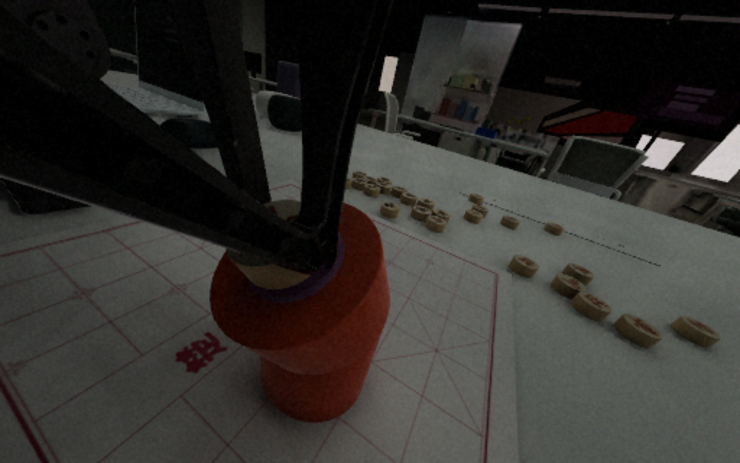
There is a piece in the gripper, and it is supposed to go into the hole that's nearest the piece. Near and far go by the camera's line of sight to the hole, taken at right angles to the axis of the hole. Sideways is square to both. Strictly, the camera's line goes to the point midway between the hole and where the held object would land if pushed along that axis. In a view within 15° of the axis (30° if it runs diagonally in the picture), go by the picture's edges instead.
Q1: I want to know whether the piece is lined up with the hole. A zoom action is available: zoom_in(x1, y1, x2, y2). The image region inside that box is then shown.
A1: zoom_in(210, 190, 380, 360)
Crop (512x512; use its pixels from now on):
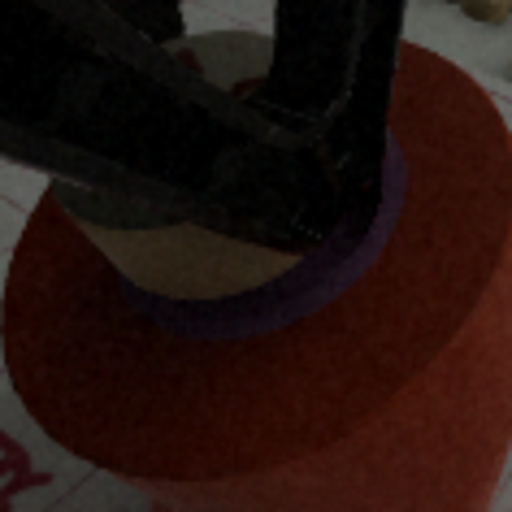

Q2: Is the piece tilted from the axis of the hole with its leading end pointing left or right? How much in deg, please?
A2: left, 2°

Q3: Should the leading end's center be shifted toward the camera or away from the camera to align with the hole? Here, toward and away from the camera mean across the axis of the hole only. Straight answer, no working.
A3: away

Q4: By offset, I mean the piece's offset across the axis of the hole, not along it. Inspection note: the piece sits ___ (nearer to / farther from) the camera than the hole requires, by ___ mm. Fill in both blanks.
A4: Nearer to, 1.3 mm
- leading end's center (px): [233, 196]
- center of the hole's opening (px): [261, 199]
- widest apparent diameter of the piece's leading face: 253 px
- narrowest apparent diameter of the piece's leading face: 174 px
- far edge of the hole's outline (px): [215, 131]
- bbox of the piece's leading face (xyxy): [113, 110, 350, 304]
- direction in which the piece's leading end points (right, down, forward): [0.10, 0.66, 0.74]

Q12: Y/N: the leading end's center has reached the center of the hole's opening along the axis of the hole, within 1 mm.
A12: no
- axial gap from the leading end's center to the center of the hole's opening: 0.40 cm
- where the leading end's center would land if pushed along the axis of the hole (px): [248, 218]
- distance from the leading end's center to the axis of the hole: 0.25 cm
